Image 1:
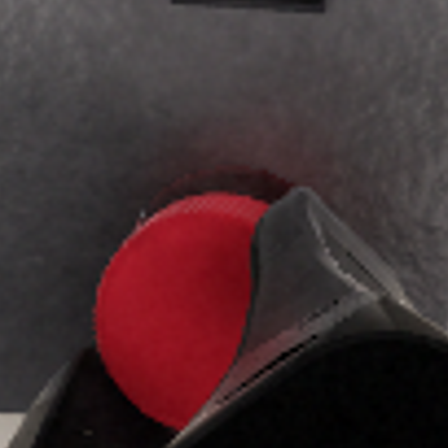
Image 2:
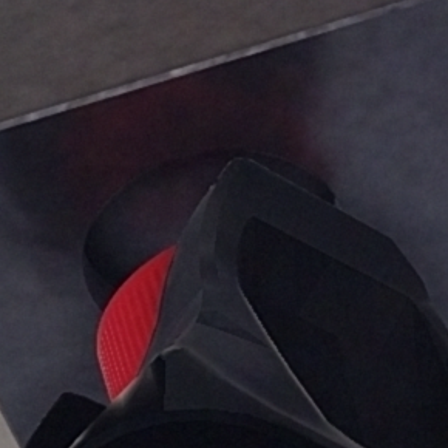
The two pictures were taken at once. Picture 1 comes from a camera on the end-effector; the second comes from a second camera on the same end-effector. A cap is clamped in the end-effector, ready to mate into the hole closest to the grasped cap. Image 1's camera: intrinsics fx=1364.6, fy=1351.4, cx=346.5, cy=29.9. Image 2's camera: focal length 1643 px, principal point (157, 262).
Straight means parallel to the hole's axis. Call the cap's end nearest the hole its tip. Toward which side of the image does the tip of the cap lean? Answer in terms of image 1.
Right

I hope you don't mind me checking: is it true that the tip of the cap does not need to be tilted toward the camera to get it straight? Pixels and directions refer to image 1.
No
